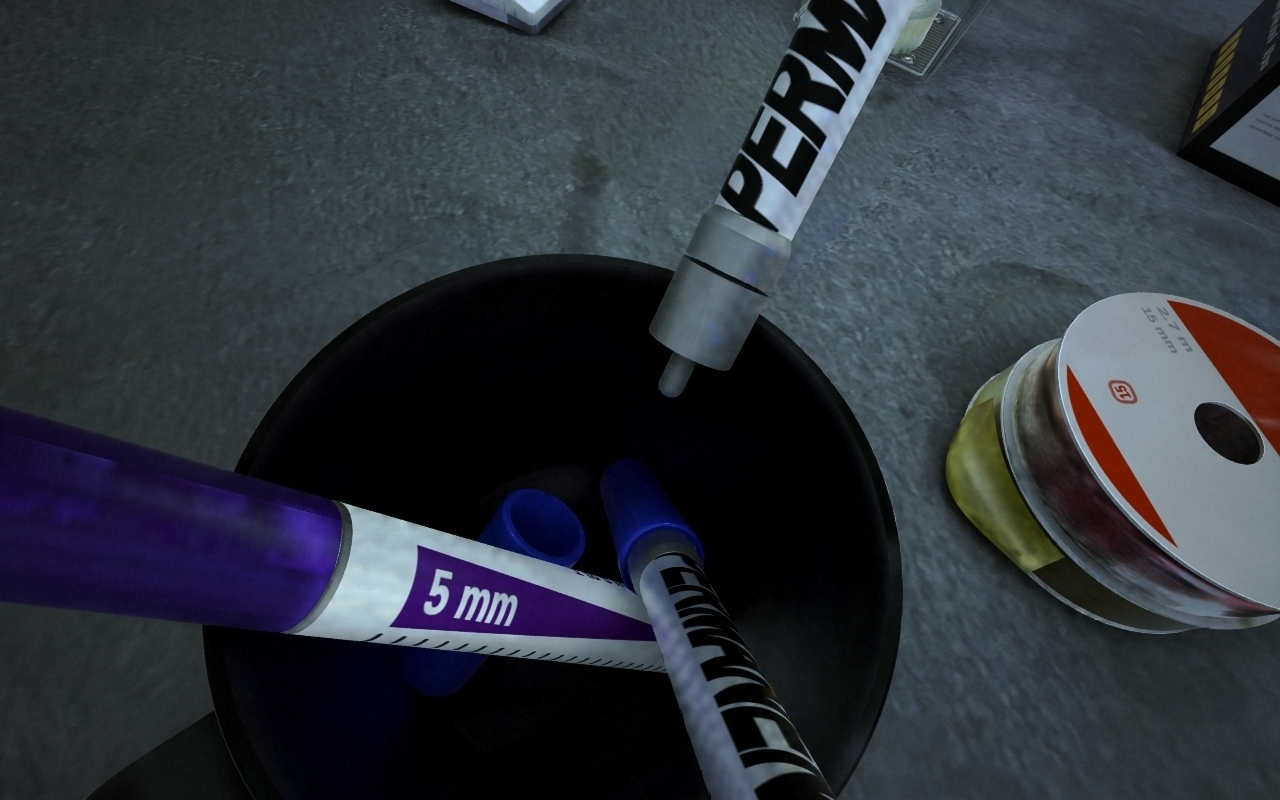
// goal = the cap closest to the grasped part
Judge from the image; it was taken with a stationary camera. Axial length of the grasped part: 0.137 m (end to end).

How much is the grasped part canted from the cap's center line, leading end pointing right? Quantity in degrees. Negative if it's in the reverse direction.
12
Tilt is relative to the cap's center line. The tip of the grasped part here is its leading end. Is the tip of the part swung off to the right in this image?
Yes.
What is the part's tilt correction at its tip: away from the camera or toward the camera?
The tip needs 5° away from the camera.
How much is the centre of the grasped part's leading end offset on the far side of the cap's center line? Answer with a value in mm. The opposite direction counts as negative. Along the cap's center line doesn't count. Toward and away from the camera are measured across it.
-5
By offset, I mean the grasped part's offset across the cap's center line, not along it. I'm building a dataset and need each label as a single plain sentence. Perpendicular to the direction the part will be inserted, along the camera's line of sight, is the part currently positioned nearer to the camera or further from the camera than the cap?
It is positioned nearer to the camera.
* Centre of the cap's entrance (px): (546, 523)
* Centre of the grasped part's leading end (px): (665, 395)
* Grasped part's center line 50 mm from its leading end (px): (846, 35)
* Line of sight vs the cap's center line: 51°
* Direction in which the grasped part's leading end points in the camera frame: [-0.41, 0.85, 0.31]
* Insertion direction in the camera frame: [-0.57, 0.71, 0.40]
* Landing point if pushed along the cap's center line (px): (542, 545)
